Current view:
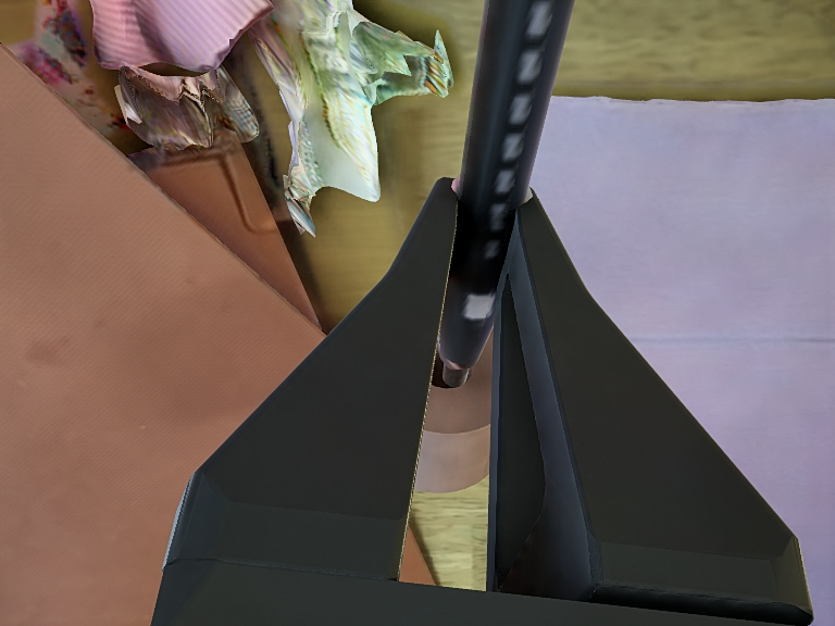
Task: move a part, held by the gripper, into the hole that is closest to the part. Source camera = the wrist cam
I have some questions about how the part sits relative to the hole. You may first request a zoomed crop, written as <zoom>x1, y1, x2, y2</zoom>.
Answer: <zoom>350, 200, 580, 430</zoom>
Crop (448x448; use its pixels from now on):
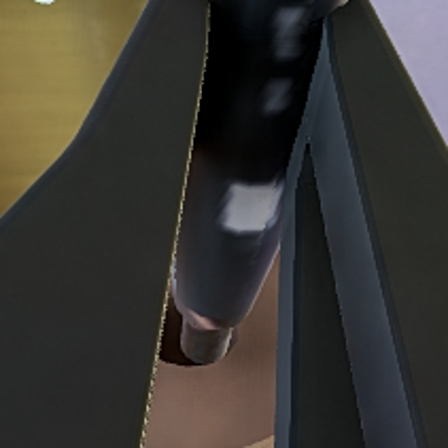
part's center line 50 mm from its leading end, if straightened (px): (255, 34)
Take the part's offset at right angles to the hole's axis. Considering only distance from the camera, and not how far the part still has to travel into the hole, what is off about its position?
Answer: It is too close to the camera
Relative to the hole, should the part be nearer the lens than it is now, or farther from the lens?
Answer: Farther
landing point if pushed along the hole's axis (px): (200, 366)
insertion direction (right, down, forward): [-0.06, 0.63, 0.77]
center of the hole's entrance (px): (185, 322)
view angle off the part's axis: 27°
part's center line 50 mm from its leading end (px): (252, 94)
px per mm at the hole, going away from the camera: 6.6
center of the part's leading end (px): (204, 343)
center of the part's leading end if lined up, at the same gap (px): (189, 298)
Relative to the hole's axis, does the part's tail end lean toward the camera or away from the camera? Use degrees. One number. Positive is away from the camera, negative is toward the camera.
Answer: -8
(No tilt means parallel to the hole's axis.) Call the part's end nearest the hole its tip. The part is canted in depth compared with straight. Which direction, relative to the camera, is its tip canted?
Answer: Away from the camera
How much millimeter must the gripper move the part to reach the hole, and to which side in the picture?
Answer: 2.6 mm to the left
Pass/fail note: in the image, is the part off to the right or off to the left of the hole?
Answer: Off to the right
